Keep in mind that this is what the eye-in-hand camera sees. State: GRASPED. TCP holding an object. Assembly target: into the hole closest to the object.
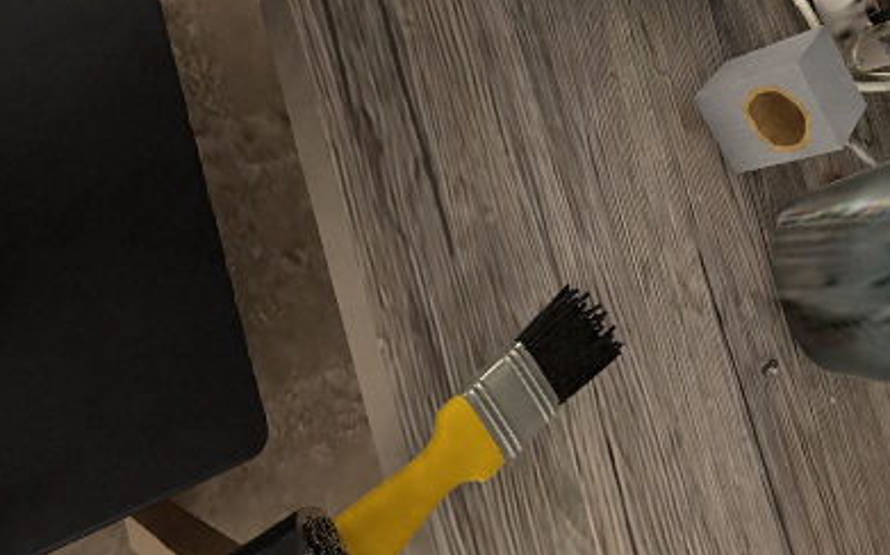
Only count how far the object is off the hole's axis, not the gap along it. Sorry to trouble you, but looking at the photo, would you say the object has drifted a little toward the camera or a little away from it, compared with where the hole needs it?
toward
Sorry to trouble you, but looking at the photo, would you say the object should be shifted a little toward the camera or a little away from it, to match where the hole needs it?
away
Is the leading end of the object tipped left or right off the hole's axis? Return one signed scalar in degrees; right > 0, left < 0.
7
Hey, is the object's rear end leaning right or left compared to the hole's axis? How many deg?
Left, 7 deg
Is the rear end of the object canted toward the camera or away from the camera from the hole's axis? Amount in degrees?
Away, 7 deg
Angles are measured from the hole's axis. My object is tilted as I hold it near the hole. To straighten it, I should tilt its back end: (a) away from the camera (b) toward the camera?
b
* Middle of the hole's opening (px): (778, 118)
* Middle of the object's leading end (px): (595, 316)
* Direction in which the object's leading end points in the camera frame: [0.74, -0.51, 0.44]
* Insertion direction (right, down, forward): [0.65, -0.50, 0.57]
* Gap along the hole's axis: 17.60 cm
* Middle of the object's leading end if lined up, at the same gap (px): (612, 350)
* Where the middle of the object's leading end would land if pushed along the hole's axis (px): (767, 92)
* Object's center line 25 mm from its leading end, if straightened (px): (558, 365)
